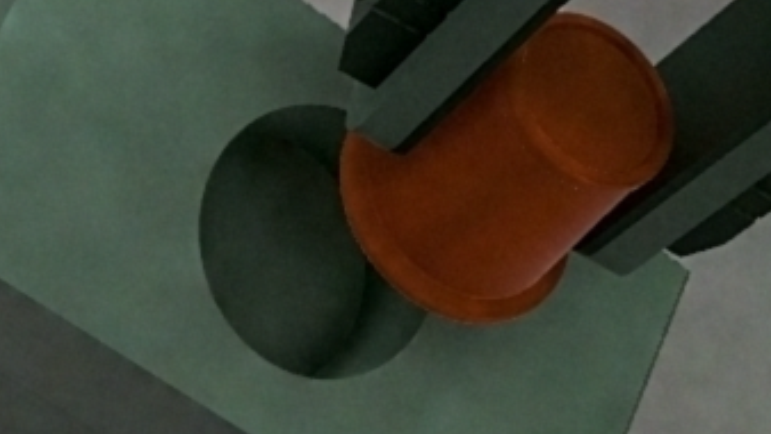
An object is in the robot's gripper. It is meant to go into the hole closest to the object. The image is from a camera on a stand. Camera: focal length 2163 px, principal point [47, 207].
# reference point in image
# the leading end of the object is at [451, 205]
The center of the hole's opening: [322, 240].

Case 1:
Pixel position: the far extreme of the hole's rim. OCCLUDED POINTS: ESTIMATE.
[434, 210]

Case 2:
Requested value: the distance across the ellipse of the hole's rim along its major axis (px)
279 px

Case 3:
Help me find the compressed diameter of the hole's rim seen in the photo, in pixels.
237 px

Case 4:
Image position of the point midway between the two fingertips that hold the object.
[524, 115]

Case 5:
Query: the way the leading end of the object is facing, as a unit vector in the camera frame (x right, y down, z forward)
[-0.38, 0.41, 0.83]

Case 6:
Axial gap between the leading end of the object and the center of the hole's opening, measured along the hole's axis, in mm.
5.4 mm

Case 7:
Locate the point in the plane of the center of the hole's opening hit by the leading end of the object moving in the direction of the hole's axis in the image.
[426, 212]

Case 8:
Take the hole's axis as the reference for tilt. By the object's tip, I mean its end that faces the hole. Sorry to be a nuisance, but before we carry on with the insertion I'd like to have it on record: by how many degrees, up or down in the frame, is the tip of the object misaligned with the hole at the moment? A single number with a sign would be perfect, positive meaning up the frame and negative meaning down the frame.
-15°

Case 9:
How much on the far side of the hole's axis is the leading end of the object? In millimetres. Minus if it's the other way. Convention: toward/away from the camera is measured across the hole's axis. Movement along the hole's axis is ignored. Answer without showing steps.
15.3

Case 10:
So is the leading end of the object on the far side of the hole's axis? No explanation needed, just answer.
yes

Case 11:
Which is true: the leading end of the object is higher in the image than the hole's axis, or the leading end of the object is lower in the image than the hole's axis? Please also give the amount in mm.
higher, 0.1 mm

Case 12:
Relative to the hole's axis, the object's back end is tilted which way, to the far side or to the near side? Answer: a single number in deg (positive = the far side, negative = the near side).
4

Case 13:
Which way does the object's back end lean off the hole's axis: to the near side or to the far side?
far side

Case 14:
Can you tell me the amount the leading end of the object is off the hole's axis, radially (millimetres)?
15.3 mm
